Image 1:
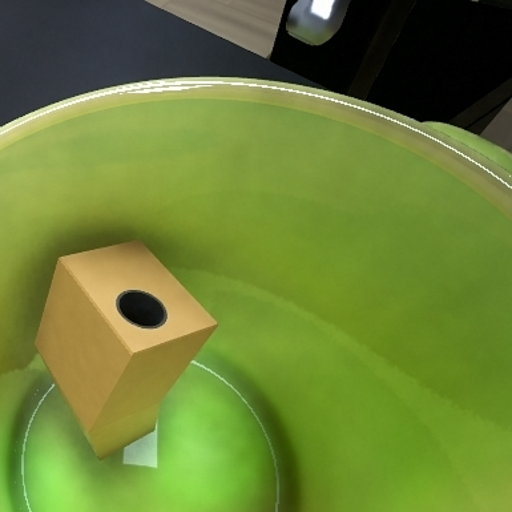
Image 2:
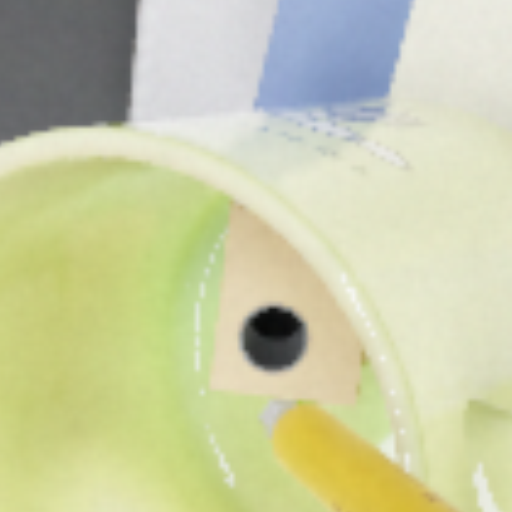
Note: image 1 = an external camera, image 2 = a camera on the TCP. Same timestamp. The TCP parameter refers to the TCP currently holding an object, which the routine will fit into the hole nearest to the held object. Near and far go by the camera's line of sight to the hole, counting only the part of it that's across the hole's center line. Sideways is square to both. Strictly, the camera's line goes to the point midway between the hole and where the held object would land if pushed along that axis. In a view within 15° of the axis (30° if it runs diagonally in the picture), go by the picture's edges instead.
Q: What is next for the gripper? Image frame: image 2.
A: Tilt the object's back end 15 deg left, pivoting on its leading end. Shift the object 1.2 mm left and 1.2 mm up in the image. Then push it straight in.
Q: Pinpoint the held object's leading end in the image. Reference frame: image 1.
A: [300, 39]
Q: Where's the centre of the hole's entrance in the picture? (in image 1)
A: [141, 308]
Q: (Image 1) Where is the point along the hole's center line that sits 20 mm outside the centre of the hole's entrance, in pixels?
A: [189, 217]
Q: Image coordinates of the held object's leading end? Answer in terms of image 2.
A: [278, 416]
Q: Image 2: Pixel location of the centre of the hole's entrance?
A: [273, 338]
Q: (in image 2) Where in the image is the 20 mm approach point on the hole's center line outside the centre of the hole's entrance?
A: [271, 366]
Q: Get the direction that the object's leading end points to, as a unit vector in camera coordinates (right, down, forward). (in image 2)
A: [-0.23, -0.24, 0.94]
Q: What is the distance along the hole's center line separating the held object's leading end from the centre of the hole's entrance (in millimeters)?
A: 43.7 mm
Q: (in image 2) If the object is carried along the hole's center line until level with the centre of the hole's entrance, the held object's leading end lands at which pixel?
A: [282, 347]
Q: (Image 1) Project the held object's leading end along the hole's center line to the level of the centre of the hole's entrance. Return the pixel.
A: [150, 311]
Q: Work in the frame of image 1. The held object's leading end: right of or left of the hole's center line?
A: Right
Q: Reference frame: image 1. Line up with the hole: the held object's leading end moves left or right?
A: Left
